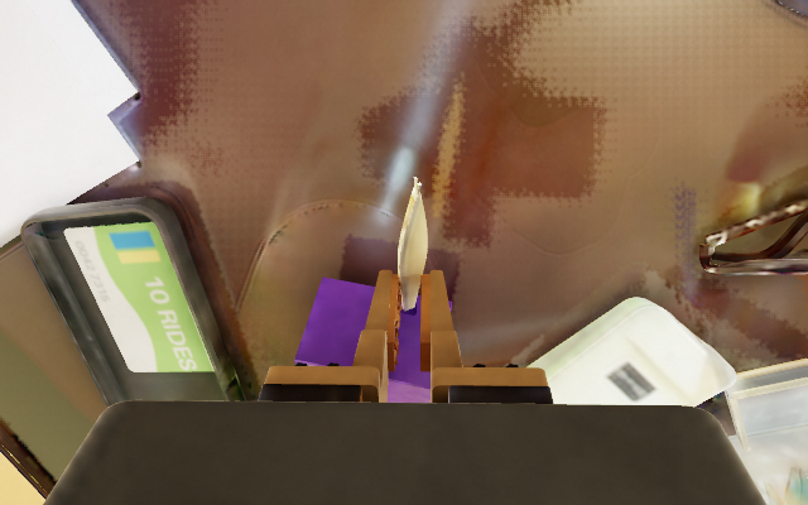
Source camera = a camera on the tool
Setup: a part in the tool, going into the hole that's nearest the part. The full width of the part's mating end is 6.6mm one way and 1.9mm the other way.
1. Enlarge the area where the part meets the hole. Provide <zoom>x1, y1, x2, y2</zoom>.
<zoom>330, 240, 460, 370</zoom>
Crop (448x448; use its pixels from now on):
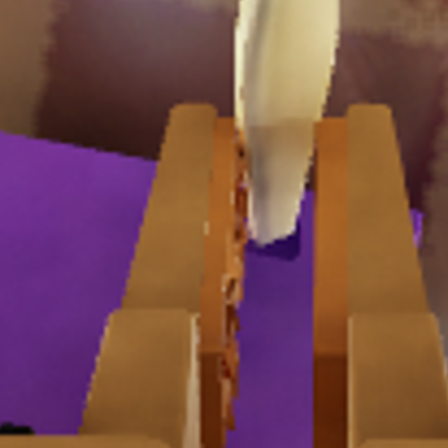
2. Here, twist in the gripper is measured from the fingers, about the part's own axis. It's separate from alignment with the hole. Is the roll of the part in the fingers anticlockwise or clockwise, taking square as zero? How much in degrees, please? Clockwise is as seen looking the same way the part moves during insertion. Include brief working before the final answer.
Across its leading end, its midline runs from [252, 241] to [293, 225]
Square in the fingers, that would run from [250, 233] to [295, 234]
So it's rolled about 26° anticlockwise
Final answer: Anticlockwise, 26°
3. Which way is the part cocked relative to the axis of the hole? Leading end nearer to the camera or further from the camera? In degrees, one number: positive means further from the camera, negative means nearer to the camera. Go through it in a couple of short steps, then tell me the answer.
If it were straight, the part would be seen about 28° from end-on
It's seen about 30° from end-on
Its tail end leans 30 - 28 = 2° further from the camera, so its leading end points nearer to the camera
Final answer: -2
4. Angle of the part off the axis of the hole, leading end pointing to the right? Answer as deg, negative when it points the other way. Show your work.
Leading end at [272, 233]
30 mm back along its center line: [283, 75]
If it were straight, that would be at [275, 83]
The difference has a component of 8.5 px to the right
At about 10.73 px/mm, that's 8.5 / 10.73 = 0.8 mm
Its tail end leans asin(0.8 / 30) = 2° that way, so its leading end points to the left
Final answer: -2
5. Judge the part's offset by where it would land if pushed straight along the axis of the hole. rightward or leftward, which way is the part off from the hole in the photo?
rightward
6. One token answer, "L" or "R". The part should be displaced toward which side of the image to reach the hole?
L
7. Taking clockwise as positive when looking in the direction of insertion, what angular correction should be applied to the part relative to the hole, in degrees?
37°
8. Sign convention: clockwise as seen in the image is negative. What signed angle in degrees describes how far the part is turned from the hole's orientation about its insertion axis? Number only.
37
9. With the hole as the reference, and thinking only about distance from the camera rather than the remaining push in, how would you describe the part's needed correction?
Further from the camera
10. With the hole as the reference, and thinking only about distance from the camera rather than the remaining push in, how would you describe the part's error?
Closer to the camera than the target
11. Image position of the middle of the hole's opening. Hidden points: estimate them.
[261, 235]
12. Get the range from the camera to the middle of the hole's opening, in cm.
23.3 cm
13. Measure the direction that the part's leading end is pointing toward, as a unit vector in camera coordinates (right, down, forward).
[-0.03, 0.57, 0.82]
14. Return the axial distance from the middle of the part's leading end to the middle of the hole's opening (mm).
16.5 mm
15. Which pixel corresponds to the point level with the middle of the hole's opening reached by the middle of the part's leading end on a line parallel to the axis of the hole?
[271, 302]
